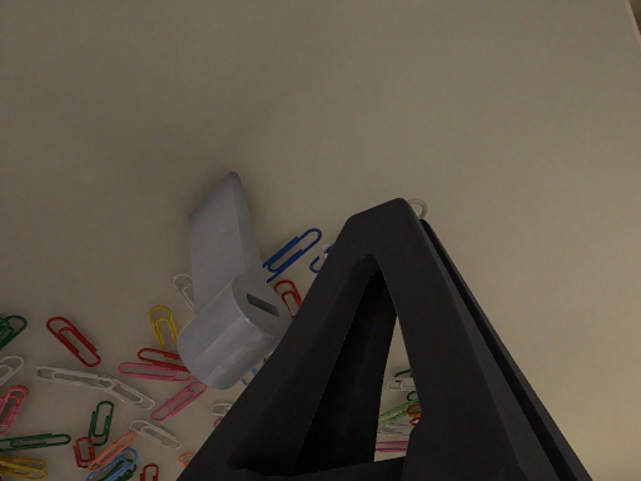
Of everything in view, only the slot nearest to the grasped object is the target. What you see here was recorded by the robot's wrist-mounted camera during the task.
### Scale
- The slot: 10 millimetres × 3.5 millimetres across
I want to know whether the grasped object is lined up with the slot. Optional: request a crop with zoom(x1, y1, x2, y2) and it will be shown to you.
zoom(200, 220, 360, 380)
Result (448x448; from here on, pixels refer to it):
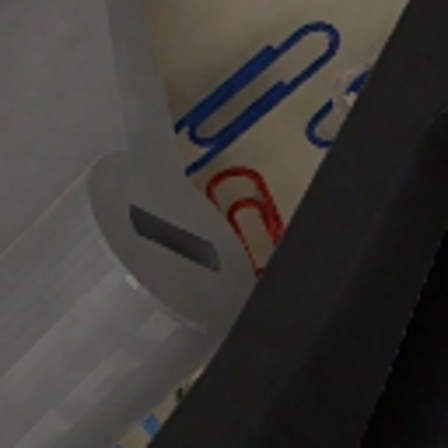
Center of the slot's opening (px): [175, 238]
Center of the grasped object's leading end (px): [341, 116]
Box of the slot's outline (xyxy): [129, 205, 219, 272]
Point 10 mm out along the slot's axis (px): [253, 164]
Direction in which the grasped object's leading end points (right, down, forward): [-0.80, 0.48, 0.36]
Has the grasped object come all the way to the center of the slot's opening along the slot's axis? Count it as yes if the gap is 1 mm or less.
No
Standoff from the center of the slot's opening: 18 mm
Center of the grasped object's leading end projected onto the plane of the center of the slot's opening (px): [200, 250]
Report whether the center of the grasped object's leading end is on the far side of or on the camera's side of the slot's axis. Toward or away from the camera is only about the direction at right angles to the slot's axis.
Far side
